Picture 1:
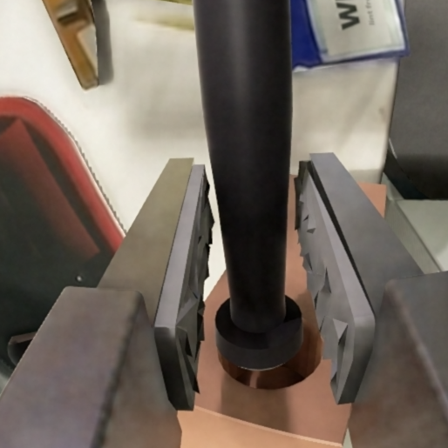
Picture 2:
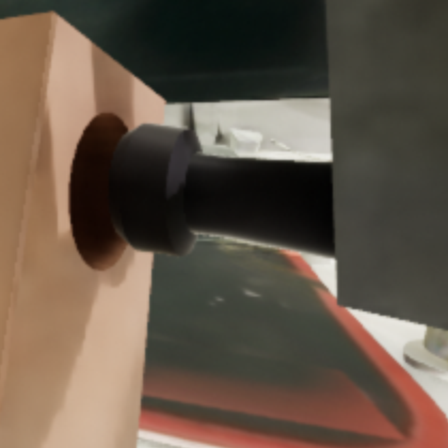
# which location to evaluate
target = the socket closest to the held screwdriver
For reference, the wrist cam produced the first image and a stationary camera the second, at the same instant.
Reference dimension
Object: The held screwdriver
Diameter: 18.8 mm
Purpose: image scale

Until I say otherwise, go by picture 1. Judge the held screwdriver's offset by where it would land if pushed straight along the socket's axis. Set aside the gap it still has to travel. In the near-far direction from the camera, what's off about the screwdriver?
It's too near the camera.
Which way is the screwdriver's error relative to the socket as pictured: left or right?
Left
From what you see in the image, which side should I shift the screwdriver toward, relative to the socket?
The right
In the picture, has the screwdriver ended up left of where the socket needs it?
Yes
